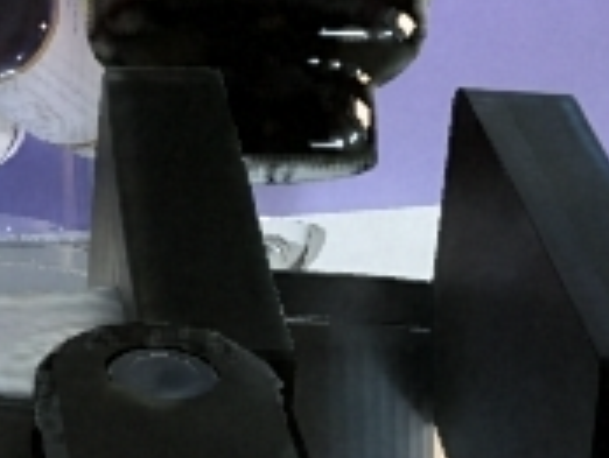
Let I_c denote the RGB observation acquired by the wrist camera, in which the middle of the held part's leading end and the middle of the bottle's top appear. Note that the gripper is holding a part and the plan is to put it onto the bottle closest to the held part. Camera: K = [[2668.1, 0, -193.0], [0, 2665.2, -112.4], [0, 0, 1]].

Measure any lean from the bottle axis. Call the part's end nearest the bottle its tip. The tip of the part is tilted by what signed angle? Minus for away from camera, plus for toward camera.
+4°
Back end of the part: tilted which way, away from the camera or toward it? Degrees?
Away from the camera, 4°
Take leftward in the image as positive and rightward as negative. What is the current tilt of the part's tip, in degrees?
-2°
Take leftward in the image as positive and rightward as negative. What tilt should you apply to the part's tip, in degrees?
2°
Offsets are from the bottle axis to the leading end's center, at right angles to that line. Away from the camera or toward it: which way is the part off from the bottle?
toward
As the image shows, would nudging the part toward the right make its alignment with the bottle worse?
Yes
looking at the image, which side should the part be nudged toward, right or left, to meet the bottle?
left
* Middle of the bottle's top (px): [258, 164]
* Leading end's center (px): [298, 282]
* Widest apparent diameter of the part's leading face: 329 px
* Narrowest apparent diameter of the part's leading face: 25 px
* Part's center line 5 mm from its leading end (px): [297, 358]
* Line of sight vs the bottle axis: 79°
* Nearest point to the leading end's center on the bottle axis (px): [260, 286]
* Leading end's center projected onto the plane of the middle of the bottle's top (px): [295, 158]
